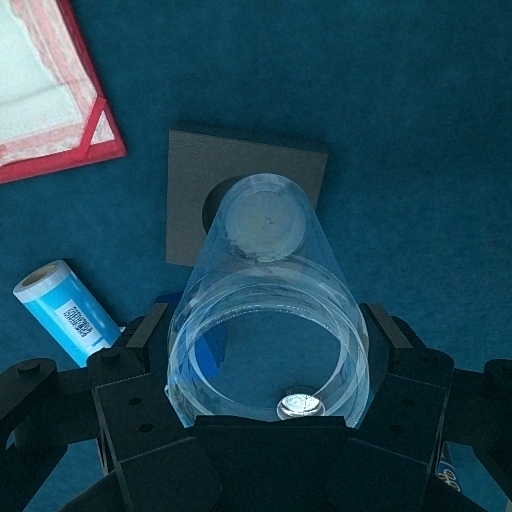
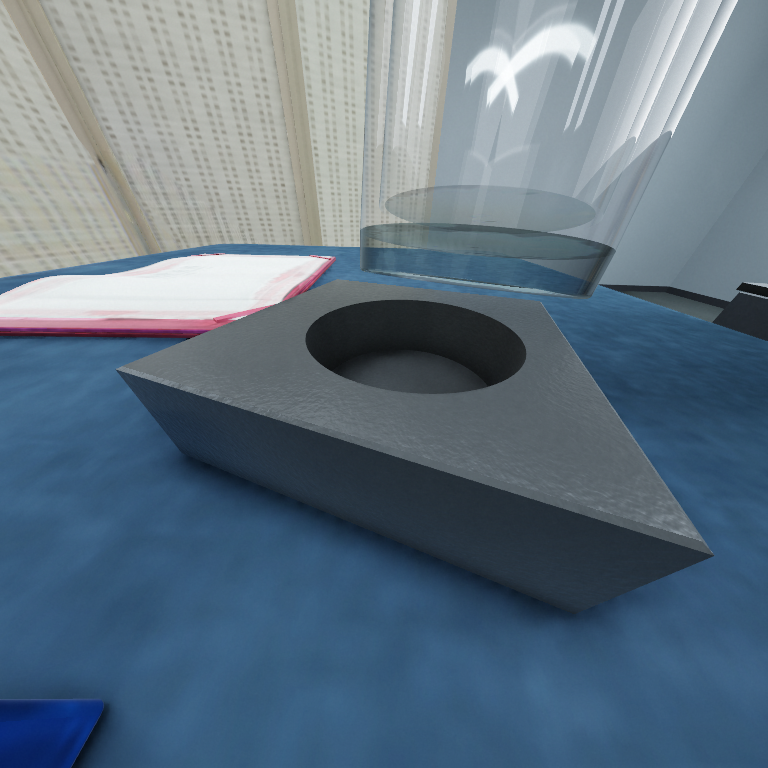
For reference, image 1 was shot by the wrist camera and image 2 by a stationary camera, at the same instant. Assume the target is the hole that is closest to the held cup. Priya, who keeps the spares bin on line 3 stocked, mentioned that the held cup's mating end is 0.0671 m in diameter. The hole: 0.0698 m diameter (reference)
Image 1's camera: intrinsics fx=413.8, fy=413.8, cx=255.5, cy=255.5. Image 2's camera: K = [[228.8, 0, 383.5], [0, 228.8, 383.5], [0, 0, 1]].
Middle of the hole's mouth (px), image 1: (247, 219)
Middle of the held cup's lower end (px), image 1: (265, 218)
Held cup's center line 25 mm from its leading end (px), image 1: (265, 228)
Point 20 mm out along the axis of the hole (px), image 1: (245, 231)
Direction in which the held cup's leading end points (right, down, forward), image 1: [0.01, -0.35, 0.94]
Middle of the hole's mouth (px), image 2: (412, 329)
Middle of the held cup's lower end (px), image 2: (462, 282)
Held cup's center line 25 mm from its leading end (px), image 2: (486, 182)
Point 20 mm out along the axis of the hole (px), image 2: (418, 264)
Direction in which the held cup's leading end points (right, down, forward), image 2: [-0.10, 0.88, 0.45]
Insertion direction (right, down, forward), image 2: [-0.02, 0.81, 0.59]
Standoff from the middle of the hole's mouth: 14.3 mm
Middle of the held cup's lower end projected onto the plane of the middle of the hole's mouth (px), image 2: (453, 324)
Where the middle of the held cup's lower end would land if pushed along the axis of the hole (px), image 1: (266, 209)

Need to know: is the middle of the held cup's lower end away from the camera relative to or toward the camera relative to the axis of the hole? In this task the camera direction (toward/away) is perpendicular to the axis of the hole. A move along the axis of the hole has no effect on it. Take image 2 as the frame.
Away

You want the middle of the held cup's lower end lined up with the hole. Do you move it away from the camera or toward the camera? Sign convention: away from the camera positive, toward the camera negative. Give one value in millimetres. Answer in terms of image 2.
-8.6

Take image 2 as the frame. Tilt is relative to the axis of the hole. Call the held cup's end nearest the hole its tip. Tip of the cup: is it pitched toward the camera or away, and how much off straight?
Toward, 10°

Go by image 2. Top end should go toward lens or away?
toward

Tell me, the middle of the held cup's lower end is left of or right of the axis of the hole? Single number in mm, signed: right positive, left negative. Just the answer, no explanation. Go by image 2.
13.8

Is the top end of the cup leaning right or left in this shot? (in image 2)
Right.

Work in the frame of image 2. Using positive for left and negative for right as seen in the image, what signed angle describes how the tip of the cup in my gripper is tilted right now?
3°
